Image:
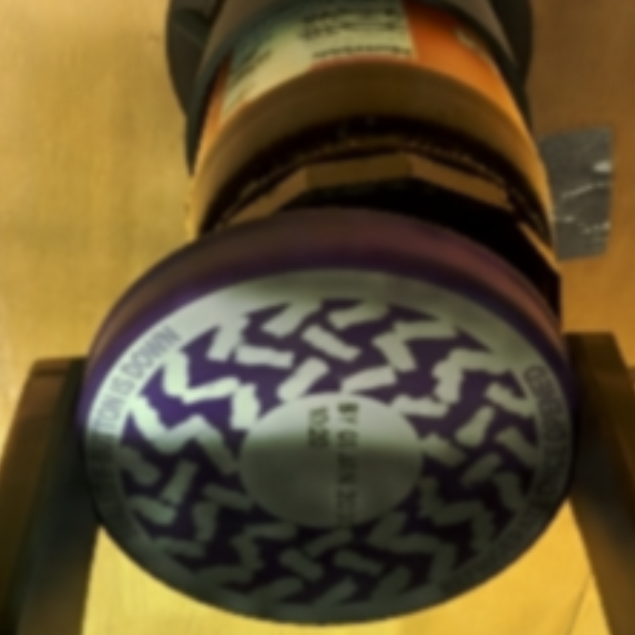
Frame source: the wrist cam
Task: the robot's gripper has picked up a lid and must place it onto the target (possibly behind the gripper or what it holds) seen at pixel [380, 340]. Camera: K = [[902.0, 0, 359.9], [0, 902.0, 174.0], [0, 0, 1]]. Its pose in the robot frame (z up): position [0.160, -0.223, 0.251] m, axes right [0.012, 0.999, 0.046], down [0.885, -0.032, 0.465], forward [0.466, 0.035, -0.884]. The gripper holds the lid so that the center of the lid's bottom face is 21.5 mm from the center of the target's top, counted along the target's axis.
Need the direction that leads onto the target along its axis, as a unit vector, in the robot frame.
[0.00, 0.00, -1.00]
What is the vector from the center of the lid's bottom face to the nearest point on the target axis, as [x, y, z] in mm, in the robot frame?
[4.4, 8.3, 0.0]
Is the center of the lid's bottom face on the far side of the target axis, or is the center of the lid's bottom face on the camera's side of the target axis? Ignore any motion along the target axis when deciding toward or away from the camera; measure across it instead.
camera's side
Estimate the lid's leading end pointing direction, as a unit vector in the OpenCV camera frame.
[-0.04, -0.48, 0.88]
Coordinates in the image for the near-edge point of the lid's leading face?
(312, 205)
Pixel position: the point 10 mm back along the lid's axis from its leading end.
(331, 470)
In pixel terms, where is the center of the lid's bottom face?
(330, 415)
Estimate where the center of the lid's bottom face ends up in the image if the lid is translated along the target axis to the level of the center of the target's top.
(328, 320)
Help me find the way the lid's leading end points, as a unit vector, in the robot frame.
[-0.02, 0.01, -1.00]
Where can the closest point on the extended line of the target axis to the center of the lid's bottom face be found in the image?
(390, 436)
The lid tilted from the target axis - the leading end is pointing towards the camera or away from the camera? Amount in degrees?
1.0° towards
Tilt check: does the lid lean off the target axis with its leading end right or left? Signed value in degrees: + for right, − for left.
0.4
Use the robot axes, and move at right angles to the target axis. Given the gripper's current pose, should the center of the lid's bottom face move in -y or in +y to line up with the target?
+y
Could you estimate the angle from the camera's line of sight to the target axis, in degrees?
38.3
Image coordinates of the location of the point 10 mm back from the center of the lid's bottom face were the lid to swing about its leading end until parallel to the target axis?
(331, 469)
